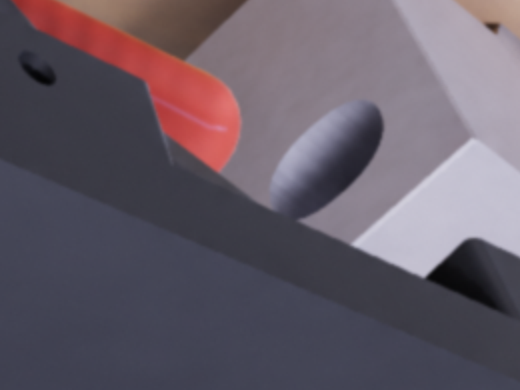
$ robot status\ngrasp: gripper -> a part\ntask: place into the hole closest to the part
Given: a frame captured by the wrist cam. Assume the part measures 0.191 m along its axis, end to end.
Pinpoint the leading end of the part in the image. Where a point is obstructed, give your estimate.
(215, 153)
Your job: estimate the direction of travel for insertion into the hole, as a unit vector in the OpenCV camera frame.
[0.74, 0.56, 0.36]
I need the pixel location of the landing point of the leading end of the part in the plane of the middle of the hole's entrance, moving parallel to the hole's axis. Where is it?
(308, 219)
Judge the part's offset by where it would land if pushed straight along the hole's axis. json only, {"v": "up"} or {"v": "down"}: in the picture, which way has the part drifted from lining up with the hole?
{"v": "down"}
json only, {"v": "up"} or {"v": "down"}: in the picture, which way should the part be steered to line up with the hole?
{"v": "up"}
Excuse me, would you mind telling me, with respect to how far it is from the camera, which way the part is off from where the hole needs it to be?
Too near the camera
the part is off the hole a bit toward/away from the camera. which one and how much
toward, 4.3 mm
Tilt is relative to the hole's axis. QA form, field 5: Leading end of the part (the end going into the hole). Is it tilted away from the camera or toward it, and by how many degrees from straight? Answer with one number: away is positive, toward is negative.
4°
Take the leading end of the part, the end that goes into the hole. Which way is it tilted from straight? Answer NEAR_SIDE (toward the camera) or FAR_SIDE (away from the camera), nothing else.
FAR_SIDE
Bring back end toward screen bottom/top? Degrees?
Toward screen top, 8°
